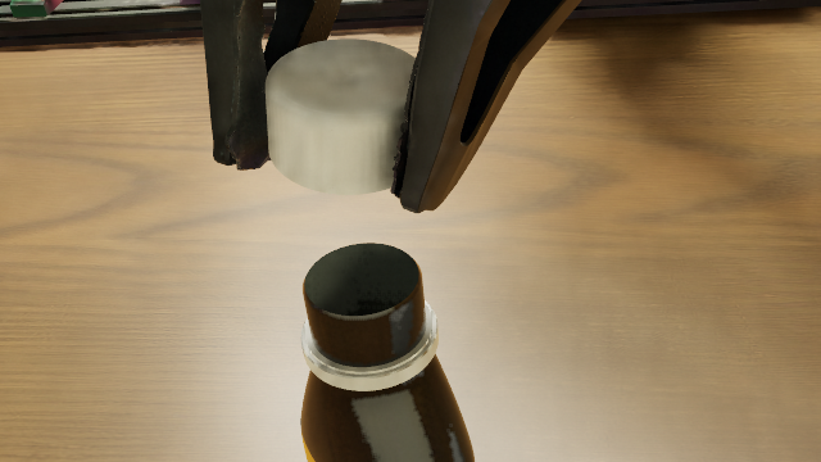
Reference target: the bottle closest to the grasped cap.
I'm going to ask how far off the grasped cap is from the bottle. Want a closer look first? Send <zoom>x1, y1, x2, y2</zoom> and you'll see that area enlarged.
<zoom>230, 10, 650, 430</zoom>
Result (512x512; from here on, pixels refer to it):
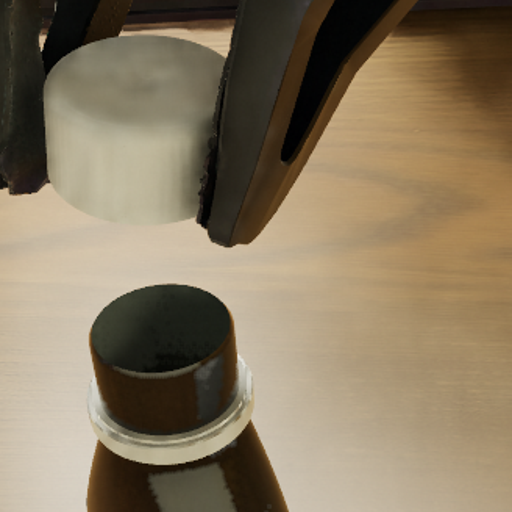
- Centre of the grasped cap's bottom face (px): (145, 166)
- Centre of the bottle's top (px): (160, 326)
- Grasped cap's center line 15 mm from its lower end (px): (144, 82)
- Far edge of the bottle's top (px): (154, 282)
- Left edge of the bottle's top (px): (87, 337)
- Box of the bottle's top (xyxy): [87, 281, 234, 375]
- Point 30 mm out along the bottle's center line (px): (138, 175)
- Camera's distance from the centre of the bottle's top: 19.2 cm
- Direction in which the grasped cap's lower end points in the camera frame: [-0.03, 0.77, 0.64]
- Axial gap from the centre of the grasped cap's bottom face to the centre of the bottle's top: 30.4 mm
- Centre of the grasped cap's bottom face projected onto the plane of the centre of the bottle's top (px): (167, 318)
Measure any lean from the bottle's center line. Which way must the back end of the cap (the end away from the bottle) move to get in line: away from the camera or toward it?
Away from the camera
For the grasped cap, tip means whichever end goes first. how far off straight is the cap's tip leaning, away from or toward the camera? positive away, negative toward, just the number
+4°
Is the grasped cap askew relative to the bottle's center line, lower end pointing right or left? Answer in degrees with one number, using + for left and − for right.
6
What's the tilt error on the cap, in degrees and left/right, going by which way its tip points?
6° left
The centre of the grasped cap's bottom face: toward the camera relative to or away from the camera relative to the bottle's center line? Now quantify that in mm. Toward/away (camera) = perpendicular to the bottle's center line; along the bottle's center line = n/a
Away, 1.8 mm
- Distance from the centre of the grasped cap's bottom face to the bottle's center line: 2.2 mm
